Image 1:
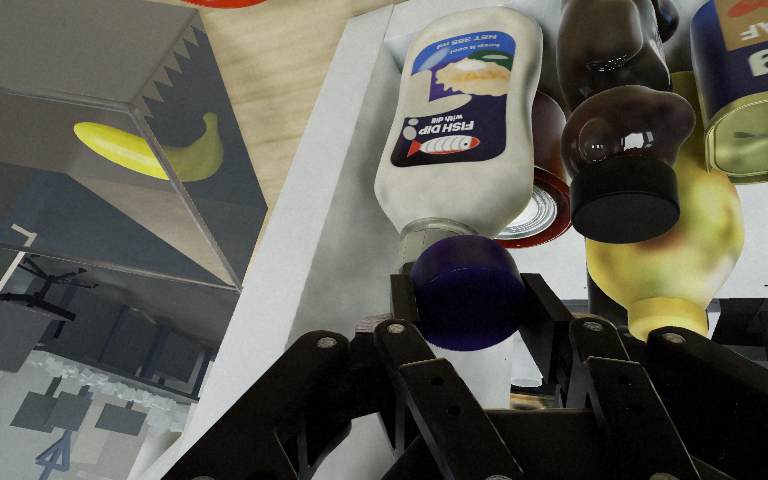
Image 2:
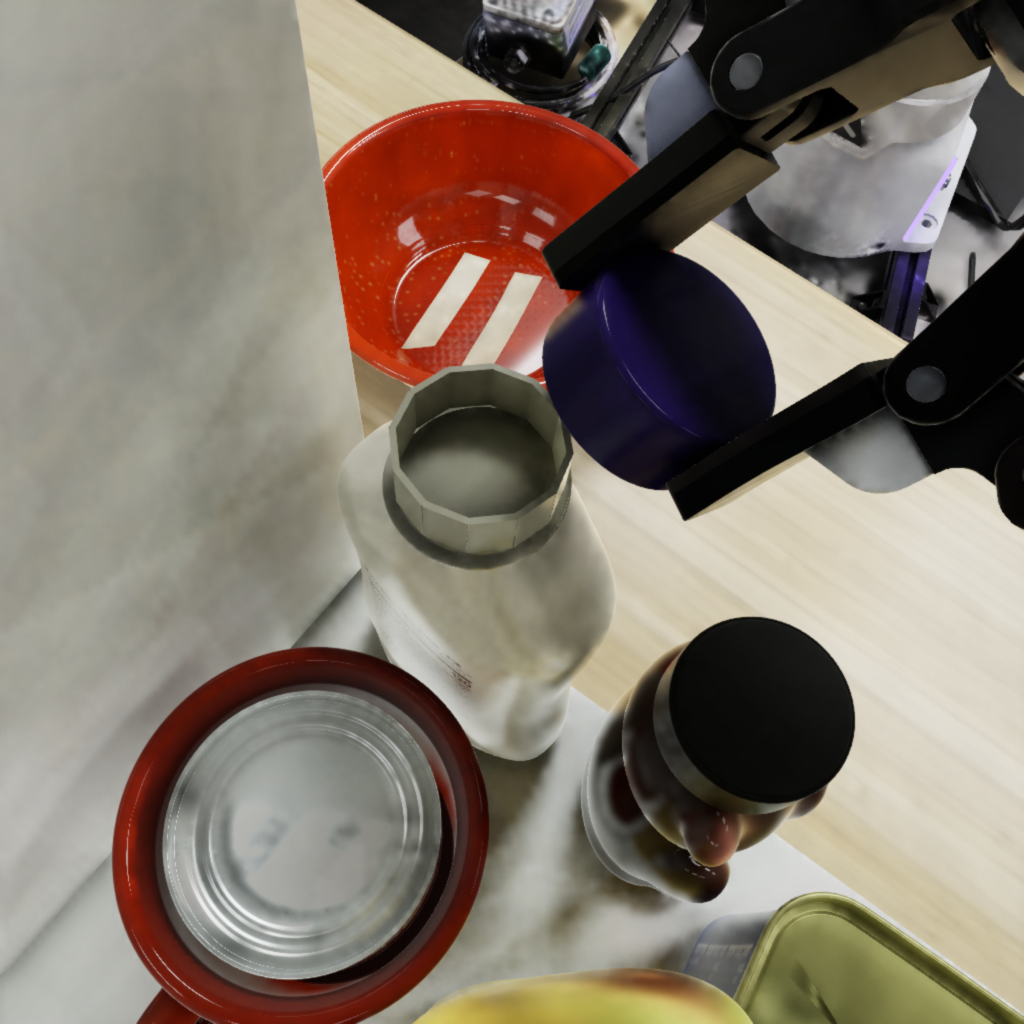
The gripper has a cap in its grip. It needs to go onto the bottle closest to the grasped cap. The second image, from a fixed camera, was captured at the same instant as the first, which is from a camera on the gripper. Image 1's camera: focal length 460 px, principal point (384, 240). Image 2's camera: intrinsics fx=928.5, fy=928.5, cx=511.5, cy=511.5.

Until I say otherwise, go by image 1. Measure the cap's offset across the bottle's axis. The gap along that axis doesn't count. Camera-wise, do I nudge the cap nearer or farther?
farther
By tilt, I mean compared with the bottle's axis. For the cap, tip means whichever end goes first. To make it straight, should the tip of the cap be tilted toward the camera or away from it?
The tip should be tilted 24° toward the camera.
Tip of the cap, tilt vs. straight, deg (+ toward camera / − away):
-24°
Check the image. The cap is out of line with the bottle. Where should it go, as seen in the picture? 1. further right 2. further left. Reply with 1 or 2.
2
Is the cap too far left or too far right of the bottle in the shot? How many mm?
Right, 10.3 mm
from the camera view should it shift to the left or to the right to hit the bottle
to the left
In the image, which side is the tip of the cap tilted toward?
Left
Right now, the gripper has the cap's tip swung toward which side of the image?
Left
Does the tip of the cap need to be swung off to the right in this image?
Yes.
